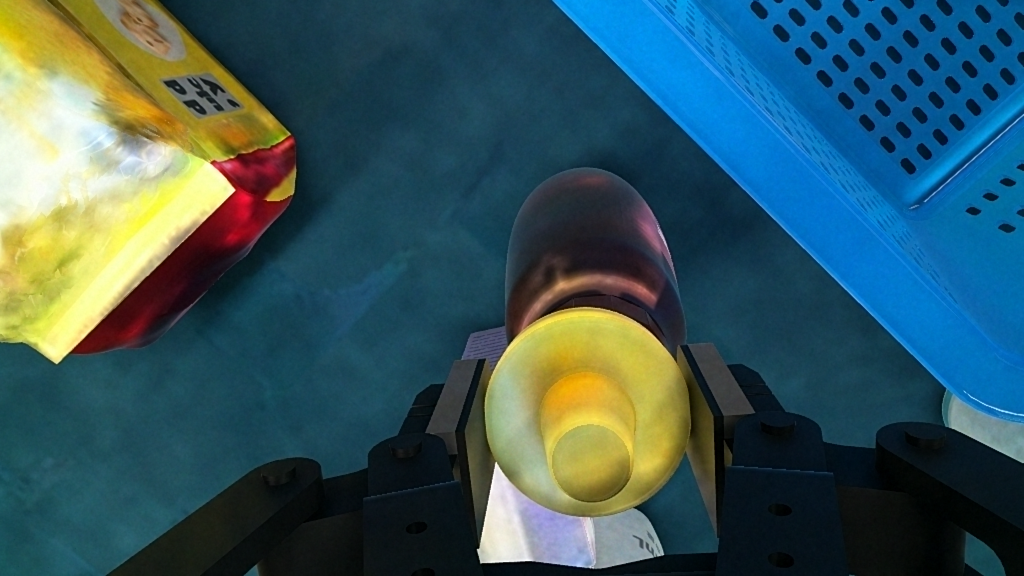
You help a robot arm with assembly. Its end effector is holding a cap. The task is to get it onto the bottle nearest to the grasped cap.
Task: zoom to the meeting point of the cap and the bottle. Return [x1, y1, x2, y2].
[310, 176, 710, 576]
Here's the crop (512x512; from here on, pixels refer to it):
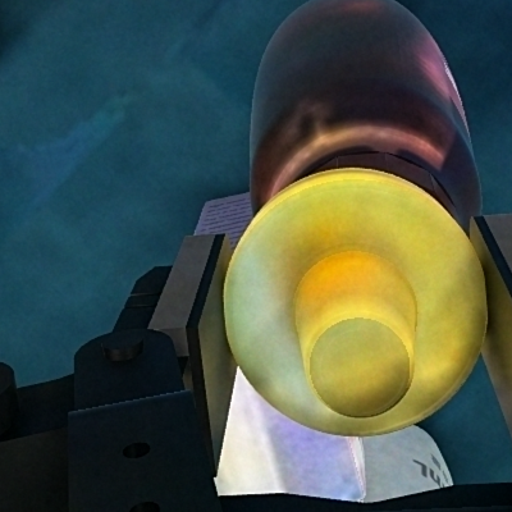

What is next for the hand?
Tilt the cap's rear end 14° away from the camera, pivoting on its leading end. Shift the cap 3 mm right and 2 mm away from the camera. Then push it straight on.
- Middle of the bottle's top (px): (370, 260)
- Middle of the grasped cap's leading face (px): (352, 288)
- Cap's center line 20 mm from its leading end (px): (355, 317)
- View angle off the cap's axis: 12°
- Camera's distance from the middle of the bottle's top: 17.5 cm
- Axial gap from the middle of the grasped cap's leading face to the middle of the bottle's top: 15 mm
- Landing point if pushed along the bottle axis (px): (350, 251)
